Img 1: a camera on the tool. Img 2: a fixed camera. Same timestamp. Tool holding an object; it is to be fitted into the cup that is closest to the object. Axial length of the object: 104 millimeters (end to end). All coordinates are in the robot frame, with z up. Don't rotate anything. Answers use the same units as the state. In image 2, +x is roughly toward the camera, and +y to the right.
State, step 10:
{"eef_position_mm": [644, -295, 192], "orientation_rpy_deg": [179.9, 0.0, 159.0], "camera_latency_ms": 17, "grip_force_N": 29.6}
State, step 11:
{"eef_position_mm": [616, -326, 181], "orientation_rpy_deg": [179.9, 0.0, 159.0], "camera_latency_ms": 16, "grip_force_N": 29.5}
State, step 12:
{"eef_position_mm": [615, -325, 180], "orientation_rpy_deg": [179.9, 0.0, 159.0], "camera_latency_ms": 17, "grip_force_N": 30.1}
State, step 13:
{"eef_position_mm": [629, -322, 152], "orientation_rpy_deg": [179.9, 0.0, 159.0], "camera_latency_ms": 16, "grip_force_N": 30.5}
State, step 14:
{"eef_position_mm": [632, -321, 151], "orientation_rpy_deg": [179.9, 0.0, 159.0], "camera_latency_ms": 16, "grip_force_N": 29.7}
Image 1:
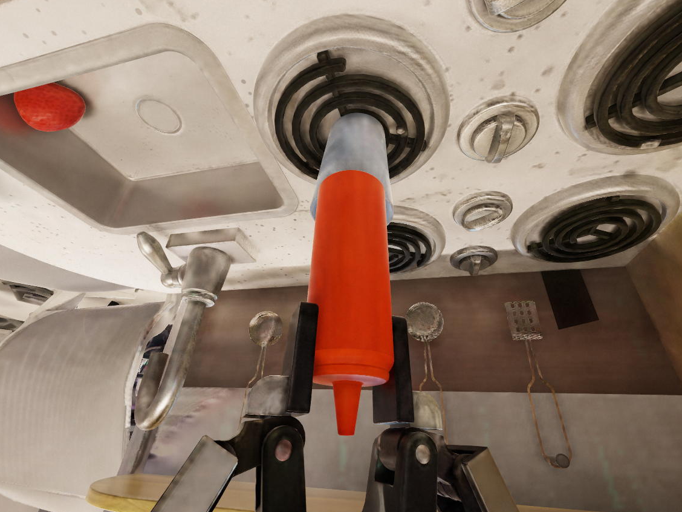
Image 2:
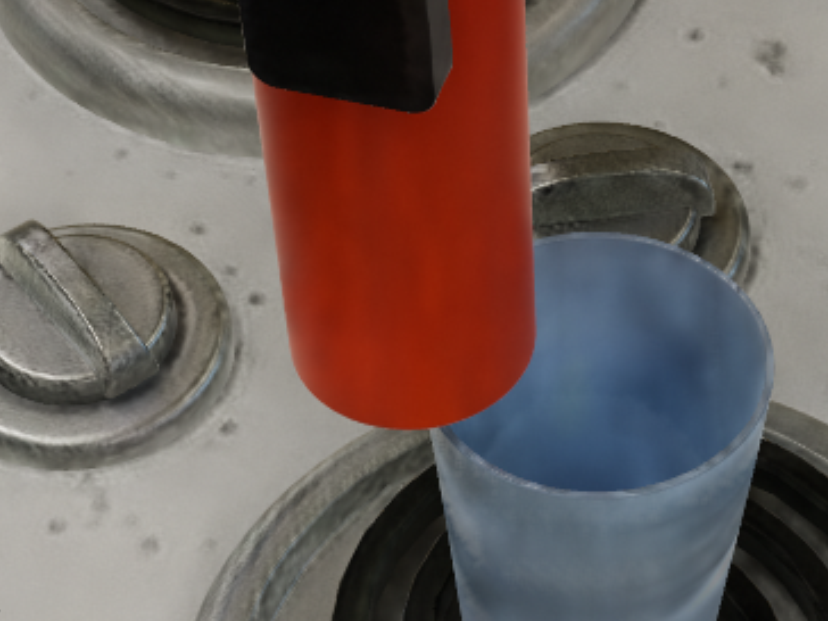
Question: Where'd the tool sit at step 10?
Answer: [644, -295, 192]
